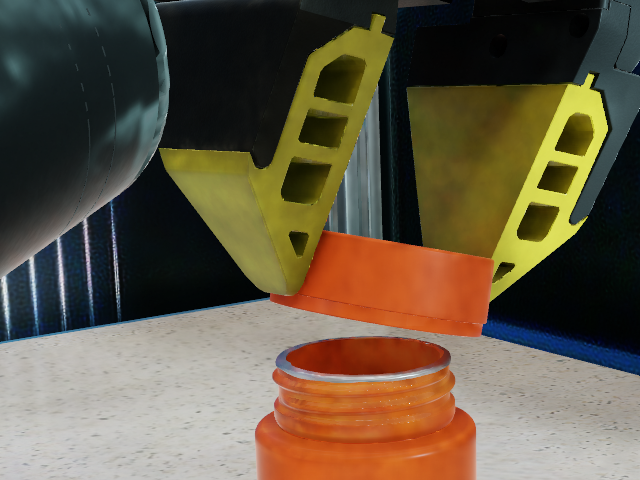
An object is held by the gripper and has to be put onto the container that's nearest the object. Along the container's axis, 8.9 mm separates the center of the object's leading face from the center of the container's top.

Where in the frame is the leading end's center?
(374, 318)
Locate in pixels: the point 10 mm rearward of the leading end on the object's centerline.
(381, 275)
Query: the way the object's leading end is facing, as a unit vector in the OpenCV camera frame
[-0.17, 0.99, 0.00]
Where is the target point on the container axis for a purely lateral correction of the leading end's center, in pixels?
(362, 318)
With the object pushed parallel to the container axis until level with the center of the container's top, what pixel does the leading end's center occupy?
(375, 355)
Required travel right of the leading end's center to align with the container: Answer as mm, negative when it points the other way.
-2.9
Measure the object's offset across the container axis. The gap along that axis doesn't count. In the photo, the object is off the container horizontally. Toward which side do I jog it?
The left side
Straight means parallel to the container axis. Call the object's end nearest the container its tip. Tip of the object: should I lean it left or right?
Right.
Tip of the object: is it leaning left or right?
Left.
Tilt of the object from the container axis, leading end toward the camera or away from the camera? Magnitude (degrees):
9° toward
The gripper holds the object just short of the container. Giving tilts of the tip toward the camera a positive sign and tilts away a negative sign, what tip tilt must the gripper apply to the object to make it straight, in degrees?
-9°
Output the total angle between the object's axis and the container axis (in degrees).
15
